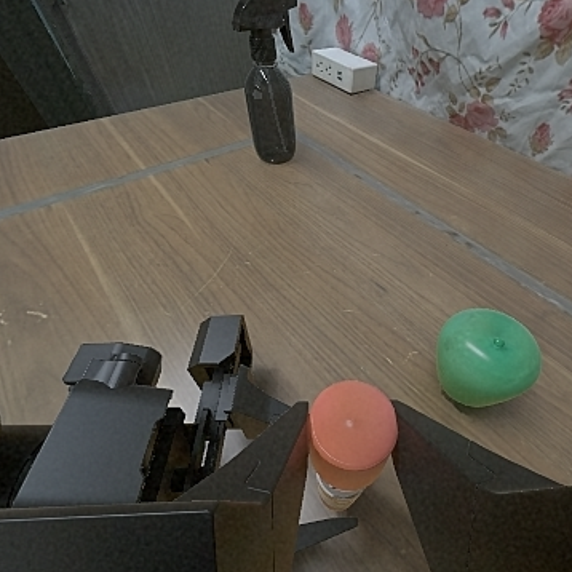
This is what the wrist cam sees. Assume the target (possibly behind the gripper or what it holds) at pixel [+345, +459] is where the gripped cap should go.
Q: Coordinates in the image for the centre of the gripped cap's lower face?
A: [348, 447]

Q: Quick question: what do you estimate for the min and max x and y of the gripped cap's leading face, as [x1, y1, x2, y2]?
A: [309, 410, 386, 491]

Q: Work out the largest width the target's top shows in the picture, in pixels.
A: 62 px

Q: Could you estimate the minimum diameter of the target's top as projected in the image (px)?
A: 55 px

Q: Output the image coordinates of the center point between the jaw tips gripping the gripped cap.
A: [340, 415]

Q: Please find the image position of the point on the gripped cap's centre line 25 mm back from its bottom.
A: [353, 419]

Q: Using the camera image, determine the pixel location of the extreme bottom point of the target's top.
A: [345, 492]

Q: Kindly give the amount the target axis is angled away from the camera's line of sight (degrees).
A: 11 deg

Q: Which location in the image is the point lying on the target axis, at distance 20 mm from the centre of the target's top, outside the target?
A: [348, 449]

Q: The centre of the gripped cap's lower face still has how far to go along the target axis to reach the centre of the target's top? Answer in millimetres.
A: Hard to tell from nearly end-on: roughly 23 to 39 mm. A look from the side would help.

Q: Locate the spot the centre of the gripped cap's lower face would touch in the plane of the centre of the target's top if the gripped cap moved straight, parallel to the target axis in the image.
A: [343, 463]

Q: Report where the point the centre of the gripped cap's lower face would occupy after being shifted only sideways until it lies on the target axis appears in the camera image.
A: [350, 442]

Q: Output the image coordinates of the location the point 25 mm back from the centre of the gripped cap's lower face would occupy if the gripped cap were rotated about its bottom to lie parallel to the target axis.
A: [353, 426]

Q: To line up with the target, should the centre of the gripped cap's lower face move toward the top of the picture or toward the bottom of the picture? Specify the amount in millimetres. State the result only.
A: Up, 2 mm

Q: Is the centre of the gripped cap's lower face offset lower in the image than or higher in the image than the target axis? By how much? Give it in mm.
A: Lower, 2 mm

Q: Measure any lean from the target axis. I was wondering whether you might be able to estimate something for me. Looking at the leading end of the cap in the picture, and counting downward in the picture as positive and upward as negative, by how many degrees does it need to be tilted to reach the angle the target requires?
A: -5°
